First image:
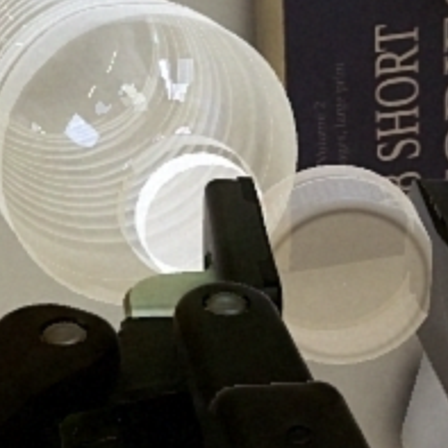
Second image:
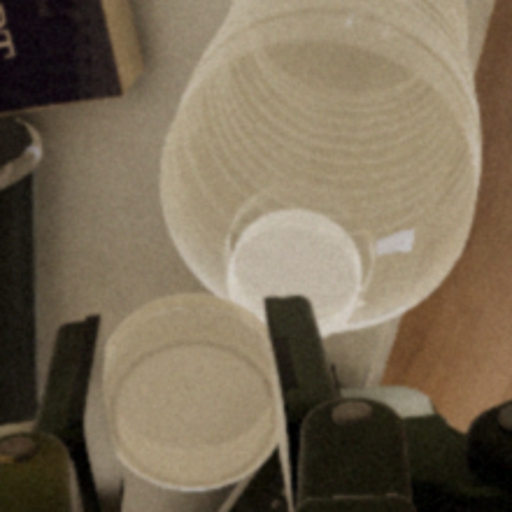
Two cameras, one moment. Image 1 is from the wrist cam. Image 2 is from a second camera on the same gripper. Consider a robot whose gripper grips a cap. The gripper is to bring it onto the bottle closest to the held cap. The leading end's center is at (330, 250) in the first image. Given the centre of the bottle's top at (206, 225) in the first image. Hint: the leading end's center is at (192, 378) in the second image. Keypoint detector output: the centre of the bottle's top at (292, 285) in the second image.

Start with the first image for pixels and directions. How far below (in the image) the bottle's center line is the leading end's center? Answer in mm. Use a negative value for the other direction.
-3.1

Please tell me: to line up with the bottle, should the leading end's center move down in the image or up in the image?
down

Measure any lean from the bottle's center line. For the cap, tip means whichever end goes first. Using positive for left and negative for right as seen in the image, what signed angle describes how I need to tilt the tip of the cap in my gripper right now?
12°

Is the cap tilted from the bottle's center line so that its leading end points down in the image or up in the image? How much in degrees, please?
up, 5°

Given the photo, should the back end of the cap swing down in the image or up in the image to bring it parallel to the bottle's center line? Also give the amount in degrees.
up, 5°
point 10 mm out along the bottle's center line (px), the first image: (223, 245)
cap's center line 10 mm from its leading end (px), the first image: (343, 280)
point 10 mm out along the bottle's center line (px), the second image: (284, 316)
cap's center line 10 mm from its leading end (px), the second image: (193, 410)
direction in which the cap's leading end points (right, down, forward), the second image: [0.03, -0.49, 0.87]
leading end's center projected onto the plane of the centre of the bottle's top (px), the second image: (219, 302)
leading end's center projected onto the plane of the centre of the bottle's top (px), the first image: (277, 202)
